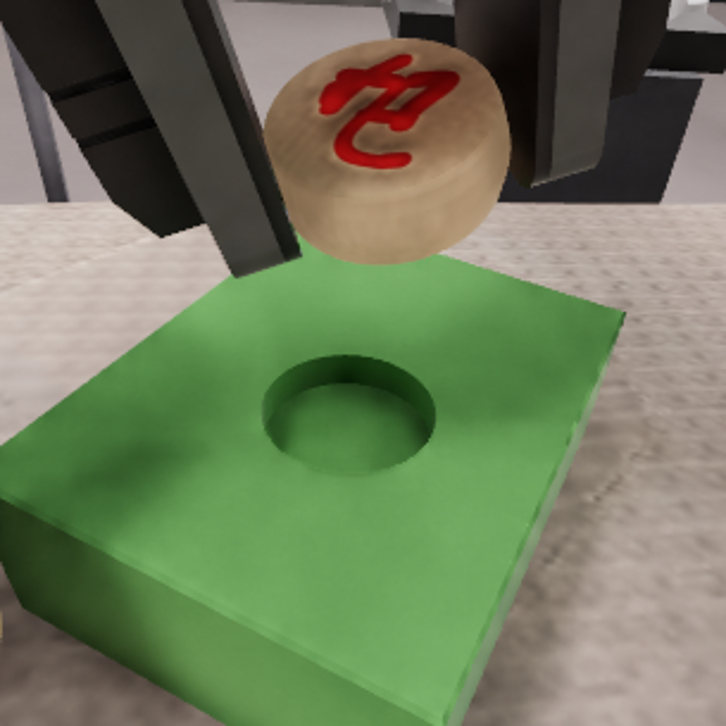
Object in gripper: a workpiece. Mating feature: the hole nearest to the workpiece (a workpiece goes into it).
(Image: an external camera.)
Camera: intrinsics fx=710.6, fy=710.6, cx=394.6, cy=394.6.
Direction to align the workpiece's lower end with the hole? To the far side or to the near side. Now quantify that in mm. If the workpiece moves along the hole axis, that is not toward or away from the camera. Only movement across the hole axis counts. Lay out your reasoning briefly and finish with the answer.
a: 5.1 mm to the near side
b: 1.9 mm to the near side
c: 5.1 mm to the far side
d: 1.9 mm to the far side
Bottom at (392, 187), hole at (349, 408)
Gap along the axis ≈ 37.3 mm
Pushed straight in, it lands at (372, 434)
Its miss has a component of 24.5 px to the near side
Scale that way ≈ 4.76 px/mm
Offset = 24.5 / 4.76 = 5.1 mm
=> c
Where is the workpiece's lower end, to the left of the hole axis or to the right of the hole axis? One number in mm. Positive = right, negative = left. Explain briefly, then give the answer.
Bottom at (392, 187), hole at (349, 408)
Gap along the axis ≈ 37.3 mm
Pushed straight in, it lands at (372, 434)
Its miss has a component of 24.9 px right
Scale that way ≈ 6.93 px/mm
Offset = 24.9 / 6.93 = 3.6 mm
=> 3.6
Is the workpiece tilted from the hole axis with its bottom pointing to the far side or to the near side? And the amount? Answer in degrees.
18° to the far side
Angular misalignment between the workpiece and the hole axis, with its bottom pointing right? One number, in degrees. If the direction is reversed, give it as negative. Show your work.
Bottom at (392, 187)
10 mm back along its center line: (379, 107)
If it were straight, that would be at (400, 91)
The difference has a component of 20.4 px left
At about 10.33 px/mm, that's 20.4 / 10.33 = 2.0 mm
Its top leans asin(2.0 / 10) = 12° that way, so its bottom points right
=> 12
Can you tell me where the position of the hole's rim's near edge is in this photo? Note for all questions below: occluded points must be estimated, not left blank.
(344, 473)
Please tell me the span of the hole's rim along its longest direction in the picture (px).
175
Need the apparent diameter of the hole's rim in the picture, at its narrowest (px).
118
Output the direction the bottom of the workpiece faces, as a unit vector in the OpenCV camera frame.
[0.13, 0.51, 0.85]
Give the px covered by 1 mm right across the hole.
6.8
